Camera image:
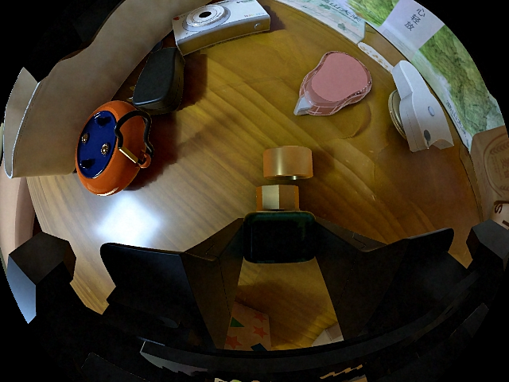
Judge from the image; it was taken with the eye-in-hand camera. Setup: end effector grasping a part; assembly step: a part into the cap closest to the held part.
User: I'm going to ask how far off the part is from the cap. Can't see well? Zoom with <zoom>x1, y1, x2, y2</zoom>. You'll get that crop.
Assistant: <zoom>220, 170, 350, 300</zoom>
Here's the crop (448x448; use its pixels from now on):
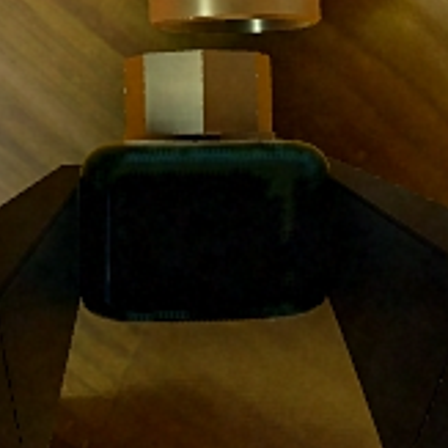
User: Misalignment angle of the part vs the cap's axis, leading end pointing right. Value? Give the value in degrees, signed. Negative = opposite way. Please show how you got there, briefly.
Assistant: Leading end at [197, 55]
30 mm back along its center line: [198, 227]
If it were straight, that would be at [199, 225]
The difference has a component of 0.5 px left
At about 5.68 px/mm, that's 0.5 / 5.68 = 0.1 mm
Its tail end leans asin(0.1 / 30) = 0° that way
Answer: 0
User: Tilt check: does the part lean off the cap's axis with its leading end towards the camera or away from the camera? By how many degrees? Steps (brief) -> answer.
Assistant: Leading end at [197, 55]
30 mm back along its center line: [198, 227]
If it were straight, that would be at [199, 225]
The difference has a component of 3.2 px towards the camera
At about 1.3 px/mm, that's 3.2 / 1.3 = 2.5 mm
Its tail end leans asin(2.5 / 30) = 5° that way, so its leading end points away from the camera
Answer: 5 degrees away
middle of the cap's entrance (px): [235, 26]
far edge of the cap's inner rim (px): [233, 32]
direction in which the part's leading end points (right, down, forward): [0.00, -0.99, 0.10]
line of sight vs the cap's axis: 85 degrees
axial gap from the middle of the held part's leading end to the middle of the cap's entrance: 5.2 mm
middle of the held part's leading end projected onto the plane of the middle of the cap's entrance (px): [196, 26]
